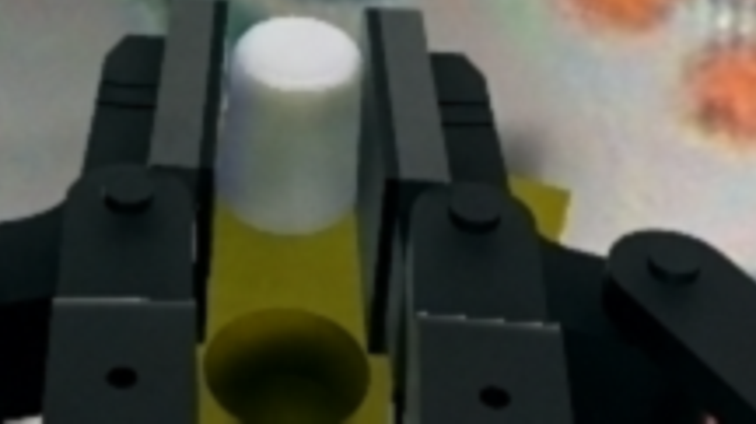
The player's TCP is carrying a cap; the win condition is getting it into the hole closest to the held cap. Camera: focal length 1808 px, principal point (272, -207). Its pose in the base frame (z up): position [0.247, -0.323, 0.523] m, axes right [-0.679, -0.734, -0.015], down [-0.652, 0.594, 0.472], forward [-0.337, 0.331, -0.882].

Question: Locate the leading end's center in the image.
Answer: (287, 185)
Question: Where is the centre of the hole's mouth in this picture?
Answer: (286, 368)
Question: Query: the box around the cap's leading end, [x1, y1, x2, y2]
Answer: [217, 138, 357, 235]
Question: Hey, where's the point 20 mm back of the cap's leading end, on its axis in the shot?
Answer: (298, 49)
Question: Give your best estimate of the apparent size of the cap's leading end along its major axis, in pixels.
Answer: 141 px
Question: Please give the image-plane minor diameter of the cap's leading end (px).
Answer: 96 px
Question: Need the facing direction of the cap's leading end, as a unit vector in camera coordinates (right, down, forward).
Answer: [-0.05, 0.87, 0.50]
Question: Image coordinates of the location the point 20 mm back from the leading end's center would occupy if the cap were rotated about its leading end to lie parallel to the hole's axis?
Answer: (301, 46)
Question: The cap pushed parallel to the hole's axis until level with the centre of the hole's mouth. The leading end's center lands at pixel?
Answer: (267, 390)
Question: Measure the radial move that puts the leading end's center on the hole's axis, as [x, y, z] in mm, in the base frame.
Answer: [-1.7, -1.6, -3.9]
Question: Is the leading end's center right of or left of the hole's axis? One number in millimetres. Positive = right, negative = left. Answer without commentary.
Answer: -2.1
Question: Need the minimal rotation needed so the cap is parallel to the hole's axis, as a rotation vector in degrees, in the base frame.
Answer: [1, 1, -1]
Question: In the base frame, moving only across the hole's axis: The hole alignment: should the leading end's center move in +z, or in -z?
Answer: -z
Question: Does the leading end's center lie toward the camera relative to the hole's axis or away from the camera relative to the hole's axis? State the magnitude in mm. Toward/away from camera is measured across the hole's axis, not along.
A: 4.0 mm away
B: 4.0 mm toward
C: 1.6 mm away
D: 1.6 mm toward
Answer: B
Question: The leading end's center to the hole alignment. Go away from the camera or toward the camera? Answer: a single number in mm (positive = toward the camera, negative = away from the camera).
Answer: -4.0
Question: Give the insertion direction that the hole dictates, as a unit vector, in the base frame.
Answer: [-0.68, 0.73, 0.00]
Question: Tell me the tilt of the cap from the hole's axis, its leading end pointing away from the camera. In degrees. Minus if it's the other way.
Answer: 1.6
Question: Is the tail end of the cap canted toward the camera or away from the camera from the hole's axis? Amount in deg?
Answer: toward, 1.6°
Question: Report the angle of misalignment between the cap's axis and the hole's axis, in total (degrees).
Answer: 1.9°
